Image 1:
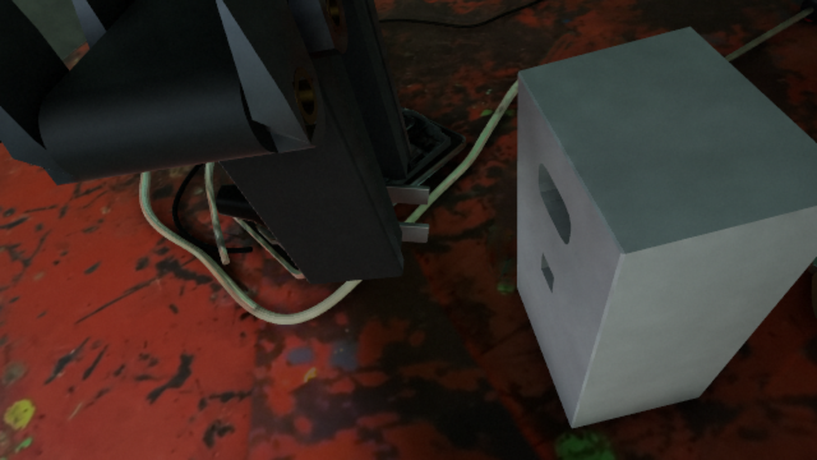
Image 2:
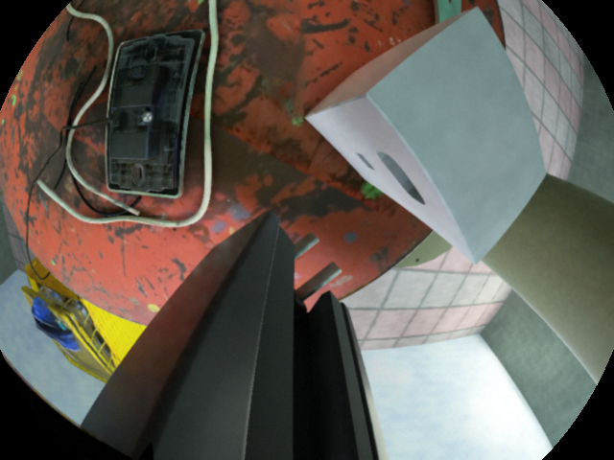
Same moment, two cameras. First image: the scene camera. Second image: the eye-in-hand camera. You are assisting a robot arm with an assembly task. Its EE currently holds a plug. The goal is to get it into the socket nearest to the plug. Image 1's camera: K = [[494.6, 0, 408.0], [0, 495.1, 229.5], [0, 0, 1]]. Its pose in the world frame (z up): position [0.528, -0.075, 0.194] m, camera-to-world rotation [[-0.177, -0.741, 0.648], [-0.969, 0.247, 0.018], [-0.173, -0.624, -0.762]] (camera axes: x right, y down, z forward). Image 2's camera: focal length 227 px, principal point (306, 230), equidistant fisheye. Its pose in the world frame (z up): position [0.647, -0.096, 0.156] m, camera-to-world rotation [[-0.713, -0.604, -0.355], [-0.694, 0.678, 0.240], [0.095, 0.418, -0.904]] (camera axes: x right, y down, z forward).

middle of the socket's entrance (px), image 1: (553, 203)
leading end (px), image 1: (428, 214)
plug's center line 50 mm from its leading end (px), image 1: (235, 200)
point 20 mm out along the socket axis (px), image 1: (480, 221)
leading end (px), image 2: (326, 251)
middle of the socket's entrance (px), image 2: (401, 178)
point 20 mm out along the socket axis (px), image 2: (357, 220)
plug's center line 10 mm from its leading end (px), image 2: (301, 271)
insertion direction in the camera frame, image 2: [0.69, -0.68, -0.24]
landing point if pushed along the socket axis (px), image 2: (405, 176)
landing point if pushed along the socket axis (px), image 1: (551, 182)
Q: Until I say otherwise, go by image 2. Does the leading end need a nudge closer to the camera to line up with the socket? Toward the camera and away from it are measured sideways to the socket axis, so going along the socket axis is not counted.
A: no
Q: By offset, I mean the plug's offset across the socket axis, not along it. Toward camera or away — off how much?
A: 6 mm toward the camera.
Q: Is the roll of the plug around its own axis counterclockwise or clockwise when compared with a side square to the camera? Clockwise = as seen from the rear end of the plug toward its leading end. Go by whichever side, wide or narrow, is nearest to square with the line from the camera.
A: clockwise
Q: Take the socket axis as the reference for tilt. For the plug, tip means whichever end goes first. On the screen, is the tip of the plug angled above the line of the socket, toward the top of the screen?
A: No
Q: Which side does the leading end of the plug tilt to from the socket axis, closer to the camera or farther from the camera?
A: farther
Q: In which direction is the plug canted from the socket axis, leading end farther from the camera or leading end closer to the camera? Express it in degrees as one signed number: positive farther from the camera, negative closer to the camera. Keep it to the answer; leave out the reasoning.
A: 18
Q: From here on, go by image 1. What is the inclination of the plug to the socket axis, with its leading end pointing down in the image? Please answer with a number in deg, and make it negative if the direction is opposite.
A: 18
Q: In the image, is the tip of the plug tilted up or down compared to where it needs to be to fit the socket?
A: down
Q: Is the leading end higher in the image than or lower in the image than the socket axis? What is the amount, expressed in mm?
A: higher, 5 mm
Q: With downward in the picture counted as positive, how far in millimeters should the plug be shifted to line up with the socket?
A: +5 mm
